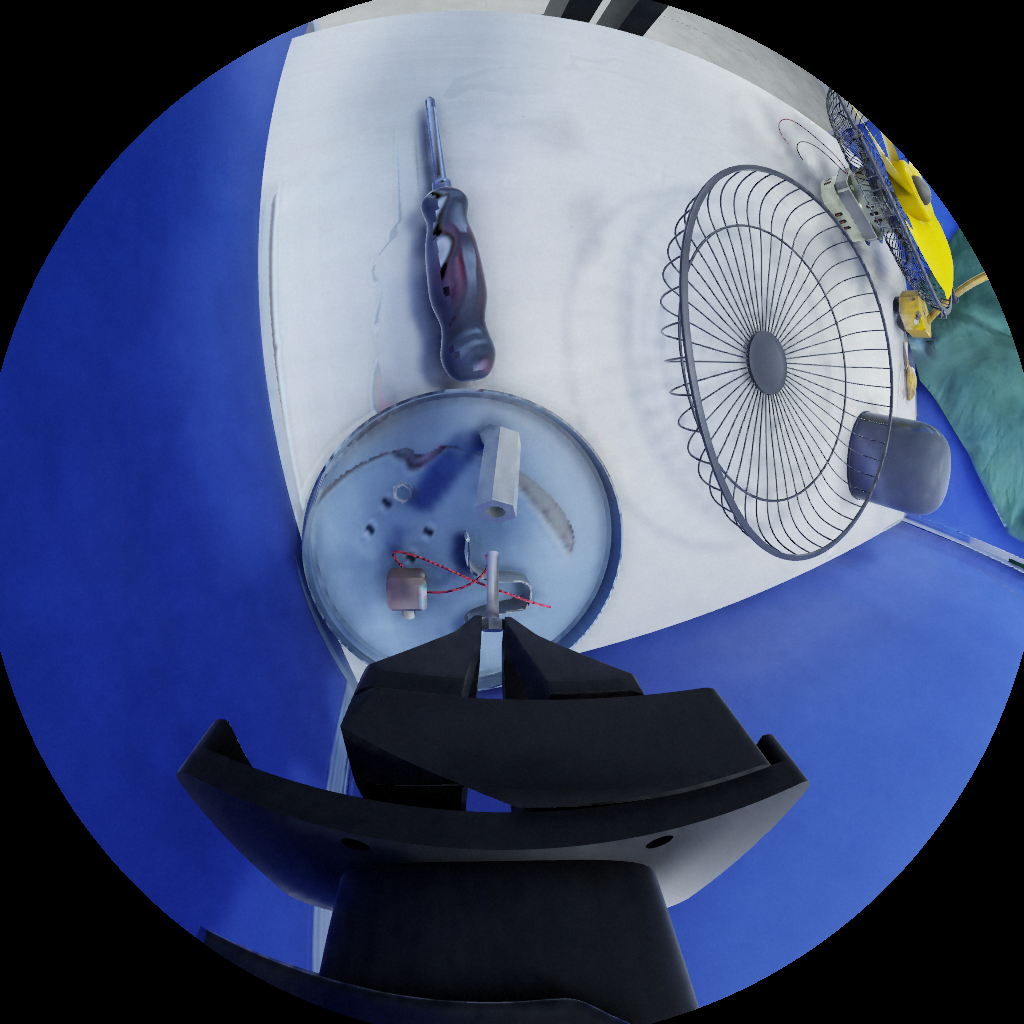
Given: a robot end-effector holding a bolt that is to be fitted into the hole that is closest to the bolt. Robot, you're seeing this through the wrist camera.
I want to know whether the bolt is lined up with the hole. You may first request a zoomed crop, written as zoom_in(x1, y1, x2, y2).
zoom_in(430, 490, 600, 660)
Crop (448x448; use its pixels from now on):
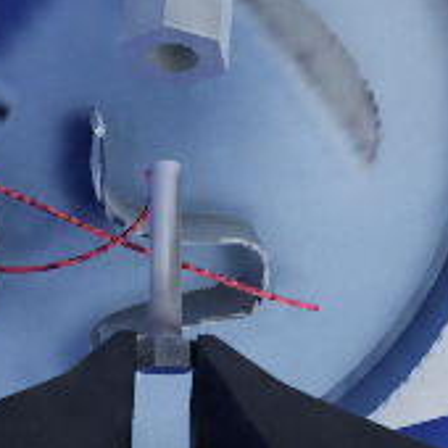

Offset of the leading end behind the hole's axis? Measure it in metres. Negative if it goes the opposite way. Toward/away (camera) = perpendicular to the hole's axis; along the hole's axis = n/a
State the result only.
+0.0002

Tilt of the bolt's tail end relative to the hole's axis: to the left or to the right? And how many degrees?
Right, 5°

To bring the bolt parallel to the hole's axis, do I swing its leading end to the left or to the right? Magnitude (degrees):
Right, 5°

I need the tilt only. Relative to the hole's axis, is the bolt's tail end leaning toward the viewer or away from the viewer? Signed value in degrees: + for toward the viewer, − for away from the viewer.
-7
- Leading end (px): (165, 165)
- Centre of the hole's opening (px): (173, 57)
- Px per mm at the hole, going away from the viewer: 3.4
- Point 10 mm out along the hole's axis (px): (168, 111)
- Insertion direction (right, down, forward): [0.06, -0.83, 0.55]
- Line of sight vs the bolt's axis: 70°
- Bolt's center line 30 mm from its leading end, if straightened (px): (147, 357)
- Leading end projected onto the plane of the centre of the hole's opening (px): (176, 58)
